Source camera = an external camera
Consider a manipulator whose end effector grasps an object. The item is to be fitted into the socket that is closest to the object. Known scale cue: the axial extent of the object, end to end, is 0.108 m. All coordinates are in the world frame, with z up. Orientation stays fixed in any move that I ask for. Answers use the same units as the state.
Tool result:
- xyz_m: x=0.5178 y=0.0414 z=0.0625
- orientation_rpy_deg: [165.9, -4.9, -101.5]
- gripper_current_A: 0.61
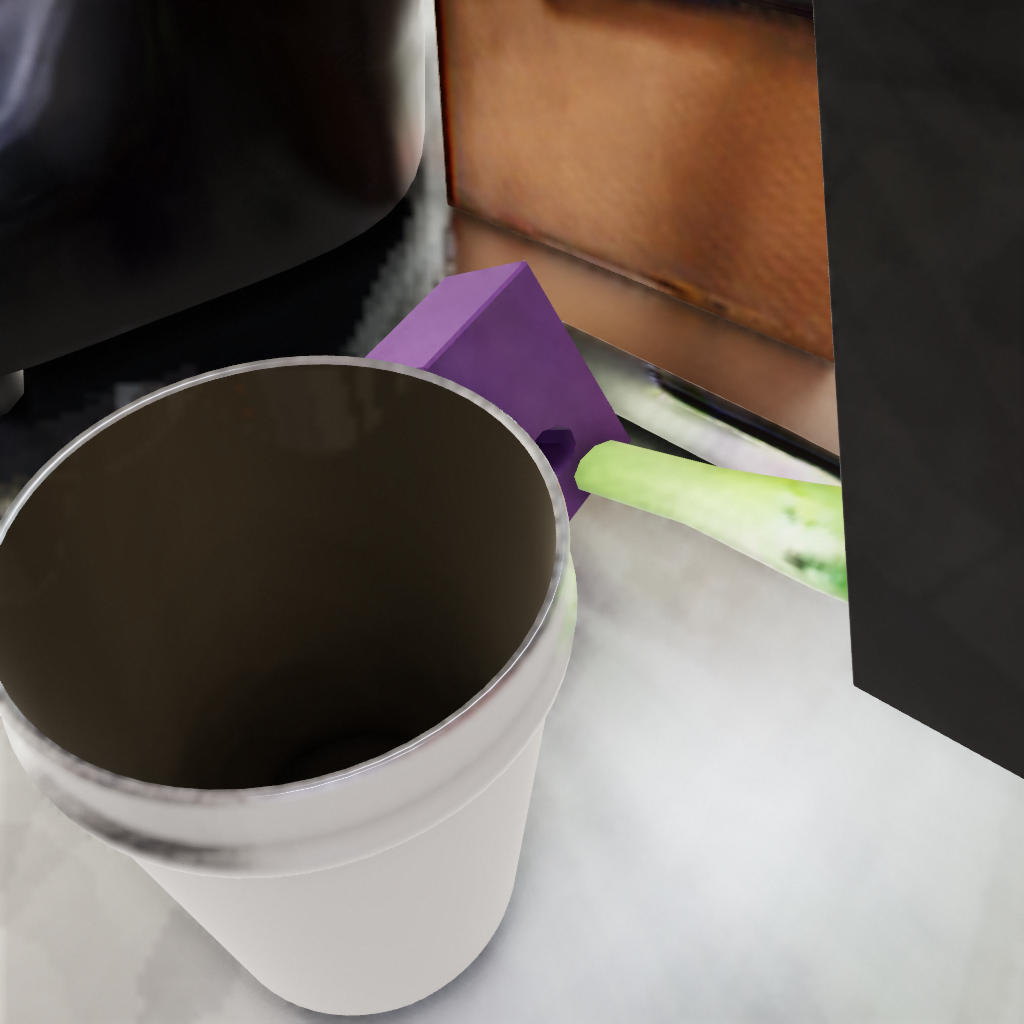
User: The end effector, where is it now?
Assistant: x=0.5178 y=0.0414 z=0.0625
